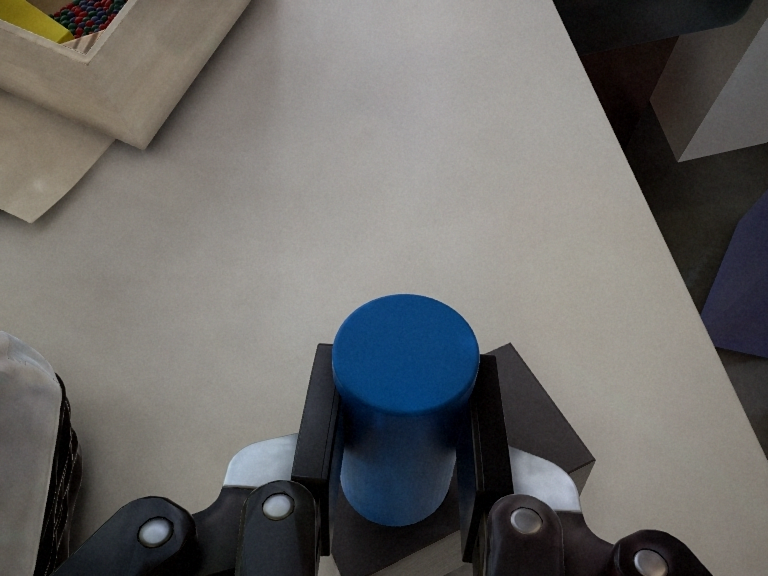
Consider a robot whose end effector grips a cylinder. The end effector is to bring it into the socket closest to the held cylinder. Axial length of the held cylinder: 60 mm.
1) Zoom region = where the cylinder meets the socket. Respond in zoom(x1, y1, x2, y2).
zoom(220, 266, 530, 576)
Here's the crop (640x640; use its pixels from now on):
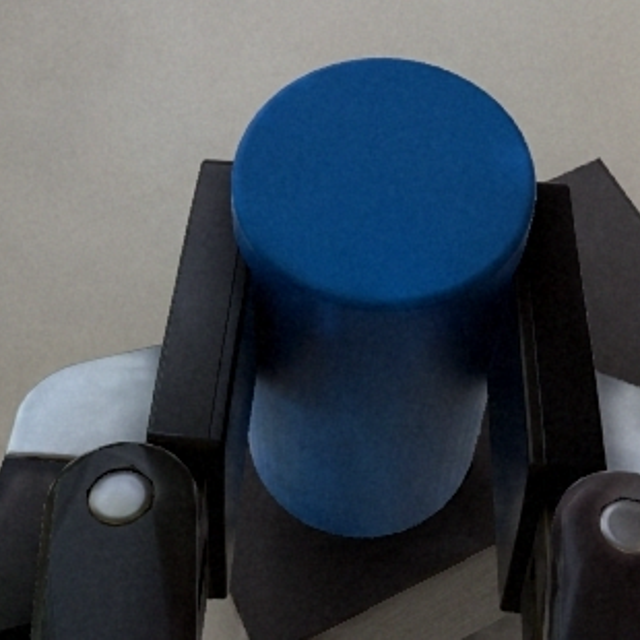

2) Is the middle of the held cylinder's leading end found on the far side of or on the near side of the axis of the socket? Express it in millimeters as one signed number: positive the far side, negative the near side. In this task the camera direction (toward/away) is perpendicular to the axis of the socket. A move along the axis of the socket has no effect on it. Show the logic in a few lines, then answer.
Leading end at (362, 428), socket at (367, 427)
Gap along the axis ≈ 9.0 mm
Pushed straight in, it lands at (364, 456)
Its miss has a component of 27.8 px to the near side
Scale that way ≈ 7.11 px/mm
Offset = 27.8 / 7.11 = 3.9 mm
Answer: -3.9

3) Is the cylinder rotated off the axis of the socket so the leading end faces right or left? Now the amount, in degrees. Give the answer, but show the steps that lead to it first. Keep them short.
Leading end at (362, 428)
50 mm back along its center line: (380, 226)
If it were straight, that would be at (343, 225)
The difference has a component of 36.4 px right
At about 9.9 px/mm, that's 36.4 / 9.9 = 3.7 mm
Its tail end leans asin(3.7 / 50) = 4° that way, so its leading end points left
Answer: 4° left
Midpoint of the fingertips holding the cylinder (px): (378, 239)
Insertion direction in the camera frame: [0.05, 0.62, 0.78]
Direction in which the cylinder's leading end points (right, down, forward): [-0.02, 0.62, 0.78]
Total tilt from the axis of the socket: 4°
